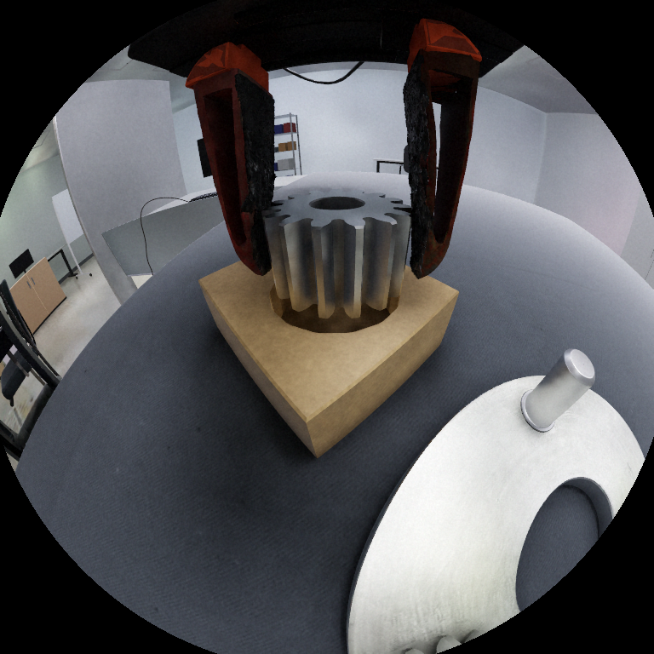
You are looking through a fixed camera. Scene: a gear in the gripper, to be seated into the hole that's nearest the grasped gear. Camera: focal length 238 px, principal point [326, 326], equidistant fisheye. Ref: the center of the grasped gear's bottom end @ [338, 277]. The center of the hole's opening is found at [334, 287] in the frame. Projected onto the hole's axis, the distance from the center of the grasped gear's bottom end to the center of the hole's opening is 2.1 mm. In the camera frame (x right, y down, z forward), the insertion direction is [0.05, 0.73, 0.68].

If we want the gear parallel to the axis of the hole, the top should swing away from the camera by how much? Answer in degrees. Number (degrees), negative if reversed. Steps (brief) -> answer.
If it were straight, the gear would be seen about 59° from end-on
It's seen about 58° from end-on
Its top leans 59 - 58 = 1° towards the camera, so its bottom points away from the camera
=> 1

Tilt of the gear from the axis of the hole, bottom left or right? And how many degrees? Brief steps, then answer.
Bottom at [338, 277]
20 mm back along its center line: [337, 219]
If it were straight, that would be at [337, 219]
The difference has a component of 0.4 px right
At about 3.47 px/mm, that's 0.4 / 3.47 = 0.1 mm
Its top leans asin(0.1 / 20) = 0° that way
=> 0°

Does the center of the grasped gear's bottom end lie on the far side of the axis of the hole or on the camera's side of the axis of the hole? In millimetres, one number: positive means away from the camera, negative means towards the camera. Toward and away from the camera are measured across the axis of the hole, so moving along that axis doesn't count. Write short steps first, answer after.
Bottom at [338, 277], hole at [334, 287]
Gap along the axis ≈ 2.1 mm
Pushed straight in, it lands at [338, 282]
Its miss has a component of 4.8 px away from the camera
Scale that way ≈ 1.63 px/mm
Offset = 4.8 / 1.63 = 2.9 mm
=> 2.9
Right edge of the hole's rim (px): [399, 286]
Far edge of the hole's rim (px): [334, 258]
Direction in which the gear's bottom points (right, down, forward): [0.04, 0.72, 0.70]
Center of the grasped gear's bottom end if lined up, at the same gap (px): [334, 282]
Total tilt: 1°
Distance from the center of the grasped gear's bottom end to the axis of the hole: 3.3 mm
